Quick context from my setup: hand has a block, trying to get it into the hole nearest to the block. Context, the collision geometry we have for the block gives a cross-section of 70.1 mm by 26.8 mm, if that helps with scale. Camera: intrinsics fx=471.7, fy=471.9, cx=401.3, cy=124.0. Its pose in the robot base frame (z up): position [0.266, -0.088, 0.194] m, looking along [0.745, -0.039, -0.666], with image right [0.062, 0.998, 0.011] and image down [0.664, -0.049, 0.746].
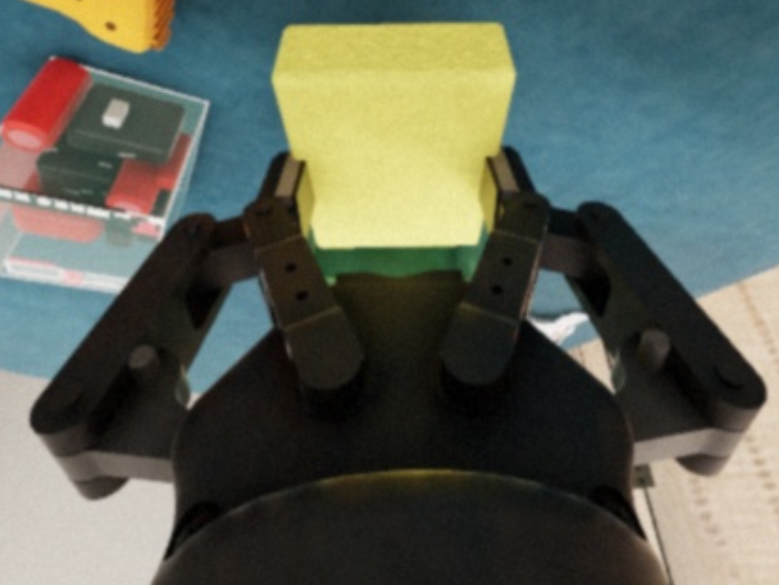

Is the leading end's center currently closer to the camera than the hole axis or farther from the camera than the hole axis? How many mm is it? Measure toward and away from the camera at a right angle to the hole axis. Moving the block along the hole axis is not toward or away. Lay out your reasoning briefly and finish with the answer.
Leading end at (397, 222), hole at (392, 250)
Gap along the axis ≈ 13.9 mm
Pushed straight in, it lands at (392, 237)
Its miss has a component of 13.1 px farther from the camera
Scale that way ≈ 1.94 px/mm
Offset = 13.1 / 1.94 = 6.8 mm
So: farther, 6.8 mm
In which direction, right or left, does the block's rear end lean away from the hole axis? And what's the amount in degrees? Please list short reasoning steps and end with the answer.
Leading end at (397, 222)
50 mm back along its center line: (395, 150)
If it were straight, that would be at (418, 154)
The difference has a component of 22.3 px left
At about 2.68 px/mm, that's 22.3 / 2.68 = 8.3 mm
Its rear end leans asin(8.3 / 50) = 10° that way, so its leading end points right
So: left, 10 degrees
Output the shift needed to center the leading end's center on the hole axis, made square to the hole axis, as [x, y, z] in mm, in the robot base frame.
[0.0, -0.2, 7.0]
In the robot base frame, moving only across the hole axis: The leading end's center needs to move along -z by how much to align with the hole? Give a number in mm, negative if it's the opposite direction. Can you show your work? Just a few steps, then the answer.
Move right ≈ 1.7 mm, along [0.21, 0.94, 0.27]
Move farther from the camera ≈ -6.8 mm, along [0.06, 0.26, -0.96]
z: 1.7 × 0.27 + -6.8 × -0.96 = 7.0 mm
So: -7.0
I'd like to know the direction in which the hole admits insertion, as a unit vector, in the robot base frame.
[0.98, -0.22, 0.00]
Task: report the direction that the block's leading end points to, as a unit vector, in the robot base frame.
[1.00, -0.06, 0.03]
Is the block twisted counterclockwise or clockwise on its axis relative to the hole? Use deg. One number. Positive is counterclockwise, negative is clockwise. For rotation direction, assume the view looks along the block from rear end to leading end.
0
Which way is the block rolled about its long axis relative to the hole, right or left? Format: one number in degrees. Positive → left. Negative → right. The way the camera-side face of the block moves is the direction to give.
0
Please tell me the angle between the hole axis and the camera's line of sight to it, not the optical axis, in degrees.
28 degrees
